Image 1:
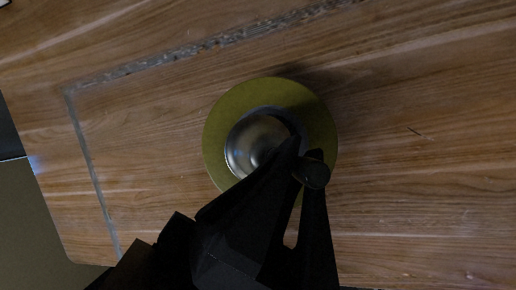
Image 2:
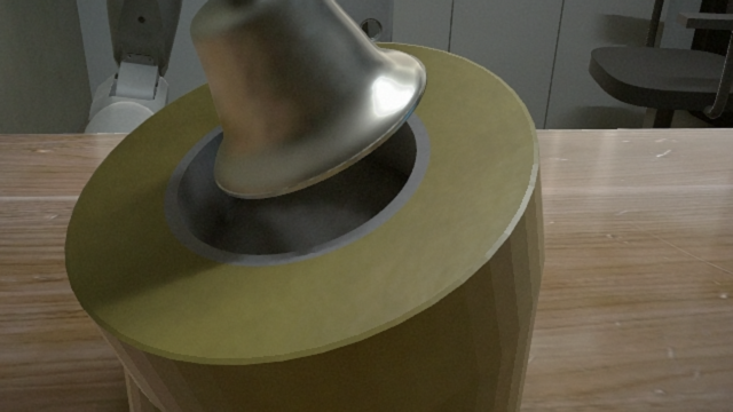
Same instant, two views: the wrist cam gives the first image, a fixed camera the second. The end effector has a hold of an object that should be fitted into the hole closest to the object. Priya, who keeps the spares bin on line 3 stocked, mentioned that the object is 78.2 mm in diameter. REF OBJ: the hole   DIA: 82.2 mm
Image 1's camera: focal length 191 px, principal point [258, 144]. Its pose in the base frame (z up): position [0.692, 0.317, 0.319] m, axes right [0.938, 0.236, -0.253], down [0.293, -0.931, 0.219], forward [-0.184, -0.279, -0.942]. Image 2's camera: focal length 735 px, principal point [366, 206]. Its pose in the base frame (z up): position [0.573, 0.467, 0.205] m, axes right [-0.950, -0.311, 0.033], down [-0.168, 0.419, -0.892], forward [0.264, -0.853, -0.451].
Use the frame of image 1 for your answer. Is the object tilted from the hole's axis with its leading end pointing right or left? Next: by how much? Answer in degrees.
Left, 13°

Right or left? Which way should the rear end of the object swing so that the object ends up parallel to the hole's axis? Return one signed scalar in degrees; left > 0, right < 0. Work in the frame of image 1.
13

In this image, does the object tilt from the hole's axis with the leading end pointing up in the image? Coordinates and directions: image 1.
Yes

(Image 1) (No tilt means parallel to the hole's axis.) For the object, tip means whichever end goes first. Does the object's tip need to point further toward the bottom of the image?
Yes

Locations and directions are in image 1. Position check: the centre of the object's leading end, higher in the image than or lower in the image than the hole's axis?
Lower

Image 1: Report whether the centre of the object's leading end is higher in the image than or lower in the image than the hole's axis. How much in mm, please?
Lower, 7.5 mm
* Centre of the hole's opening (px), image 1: [269, 143]
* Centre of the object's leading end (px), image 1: [260, 149]
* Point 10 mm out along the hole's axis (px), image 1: [269, 143]
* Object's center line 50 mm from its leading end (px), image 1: [272, 155]
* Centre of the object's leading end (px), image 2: [319, 123]
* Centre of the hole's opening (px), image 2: [295, 165]
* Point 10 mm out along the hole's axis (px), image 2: [287, 142]
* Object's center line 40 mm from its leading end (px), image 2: [259, 17]
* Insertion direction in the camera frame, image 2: [0.20, 0.73, 0.65]
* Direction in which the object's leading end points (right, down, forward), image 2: [0.42, 0.75, 0.51]
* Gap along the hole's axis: 10.2 mm
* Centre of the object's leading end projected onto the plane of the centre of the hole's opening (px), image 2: [326, 147]
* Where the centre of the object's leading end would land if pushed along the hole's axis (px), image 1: [260, 149]

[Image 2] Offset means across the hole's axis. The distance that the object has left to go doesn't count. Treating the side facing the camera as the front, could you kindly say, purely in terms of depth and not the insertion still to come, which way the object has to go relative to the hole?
Toward the front

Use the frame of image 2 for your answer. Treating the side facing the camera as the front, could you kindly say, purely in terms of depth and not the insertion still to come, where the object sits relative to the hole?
Behind it
